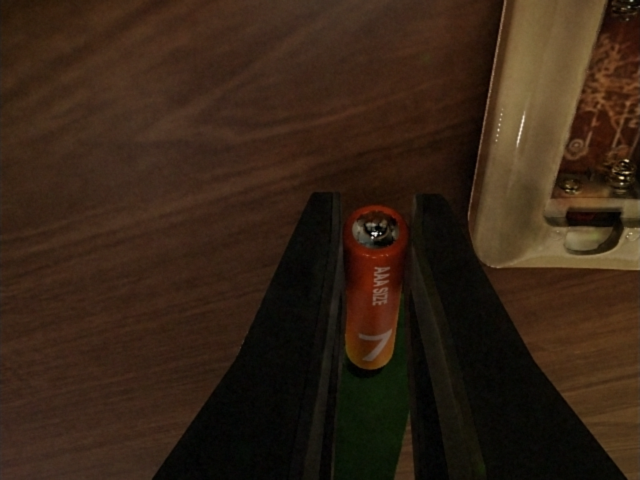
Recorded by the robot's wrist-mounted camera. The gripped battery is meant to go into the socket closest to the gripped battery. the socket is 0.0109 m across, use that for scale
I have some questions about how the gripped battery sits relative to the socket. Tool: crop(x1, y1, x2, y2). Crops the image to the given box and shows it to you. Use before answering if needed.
crop(250, 190, 480, 420)
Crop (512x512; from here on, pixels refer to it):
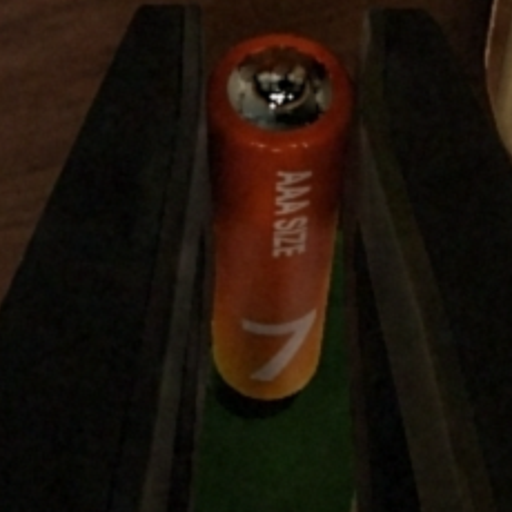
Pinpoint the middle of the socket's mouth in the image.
[254, 369]
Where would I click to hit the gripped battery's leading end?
[265, 352]
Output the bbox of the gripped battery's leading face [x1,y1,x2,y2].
[213, 304, 318, 402]
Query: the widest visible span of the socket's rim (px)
99 px
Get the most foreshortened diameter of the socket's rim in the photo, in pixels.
97 px
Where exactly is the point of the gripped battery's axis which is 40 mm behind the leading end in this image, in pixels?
[278, 110]
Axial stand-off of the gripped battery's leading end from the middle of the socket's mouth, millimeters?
Hard to tell from nearly end-on: probably 7 to 23 mm. A look from the side would help.
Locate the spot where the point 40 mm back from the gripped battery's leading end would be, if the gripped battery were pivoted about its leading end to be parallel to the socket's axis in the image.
[274, 200]
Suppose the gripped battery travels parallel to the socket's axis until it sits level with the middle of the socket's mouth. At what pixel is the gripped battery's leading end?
[263, 395]
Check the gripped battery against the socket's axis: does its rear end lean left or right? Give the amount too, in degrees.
right, 1°
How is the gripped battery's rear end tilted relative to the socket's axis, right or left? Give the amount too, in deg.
right, 1°
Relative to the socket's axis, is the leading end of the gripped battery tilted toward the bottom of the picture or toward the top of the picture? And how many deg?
down, 10°
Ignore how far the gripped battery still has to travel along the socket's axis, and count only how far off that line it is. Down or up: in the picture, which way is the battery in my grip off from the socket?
down
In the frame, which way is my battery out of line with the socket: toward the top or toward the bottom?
bottom
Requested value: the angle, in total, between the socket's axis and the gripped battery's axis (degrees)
10°
